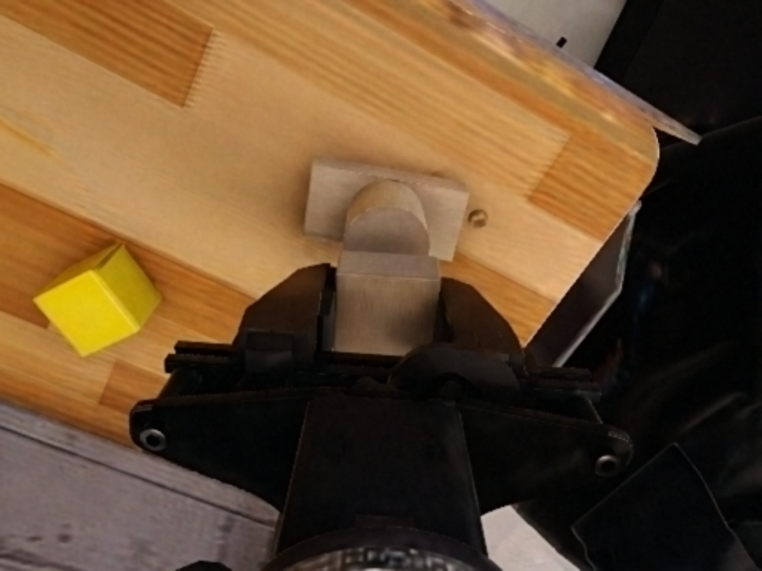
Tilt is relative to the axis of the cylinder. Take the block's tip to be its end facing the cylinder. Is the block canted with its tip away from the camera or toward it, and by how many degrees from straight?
Tip toward the camera, 5°
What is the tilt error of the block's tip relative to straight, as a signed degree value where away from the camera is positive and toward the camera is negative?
-5°
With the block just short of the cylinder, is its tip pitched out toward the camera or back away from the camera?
Out toward the camera
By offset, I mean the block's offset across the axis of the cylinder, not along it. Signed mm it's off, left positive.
0.9 mm
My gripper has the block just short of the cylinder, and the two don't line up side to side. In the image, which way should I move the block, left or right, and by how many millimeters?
Right, 0.9 mm
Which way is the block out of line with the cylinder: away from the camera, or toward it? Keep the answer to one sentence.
It is out of line away from the camera.
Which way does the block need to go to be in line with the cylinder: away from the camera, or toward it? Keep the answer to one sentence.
It needs to go toward the camera.
